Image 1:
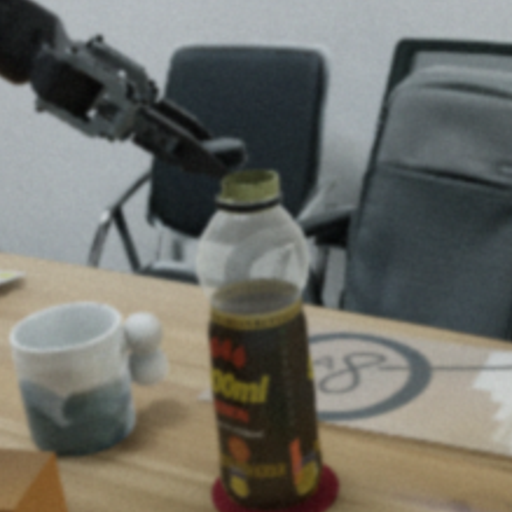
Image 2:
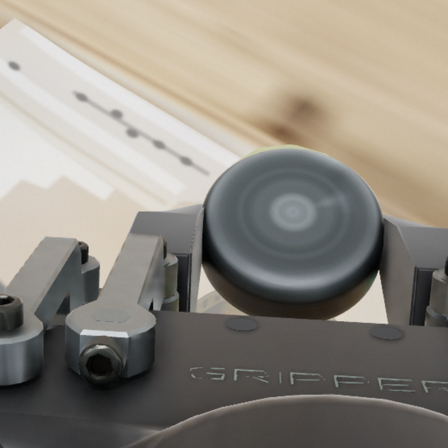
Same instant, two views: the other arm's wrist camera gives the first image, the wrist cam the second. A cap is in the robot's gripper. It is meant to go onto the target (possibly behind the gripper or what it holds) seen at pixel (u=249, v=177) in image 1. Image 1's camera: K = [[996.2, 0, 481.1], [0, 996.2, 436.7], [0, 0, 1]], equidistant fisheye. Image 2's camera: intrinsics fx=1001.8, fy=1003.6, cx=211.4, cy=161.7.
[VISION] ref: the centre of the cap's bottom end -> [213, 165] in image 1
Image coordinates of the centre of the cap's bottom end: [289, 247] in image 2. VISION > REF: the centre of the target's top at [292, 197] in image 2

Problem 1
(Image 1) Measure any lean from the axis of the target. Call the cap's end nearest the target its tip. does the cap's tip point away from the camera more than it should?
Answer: no
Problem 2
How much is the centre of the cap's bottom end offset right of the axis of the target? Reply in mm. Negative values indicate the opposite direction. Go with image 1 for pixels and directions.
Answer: -21.7
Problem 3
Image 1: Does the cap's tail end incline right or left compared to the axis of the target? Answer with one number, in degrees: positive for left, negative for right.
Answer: 2
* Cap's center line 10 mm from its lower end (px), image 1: [212, 149]
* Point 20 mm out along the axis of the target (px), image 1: [248, 146]
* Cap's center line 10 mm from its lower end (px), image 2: [292, 221]
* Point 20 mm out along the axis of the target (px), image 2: [302, 143]
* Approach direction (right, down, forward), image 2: [-0.06, 0.65, 0.75]
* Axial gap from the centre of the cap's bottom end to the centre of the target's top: 8.9 mm
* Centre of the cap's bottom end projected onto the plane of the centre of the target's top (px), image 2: [284, 269]
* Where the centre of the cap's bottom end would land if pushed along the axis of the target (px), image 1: [214, 179]
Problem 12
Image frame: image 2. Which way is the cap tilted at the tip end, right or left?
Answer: Right
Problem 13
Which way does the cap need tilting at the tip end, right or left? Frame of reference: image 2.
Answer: Left
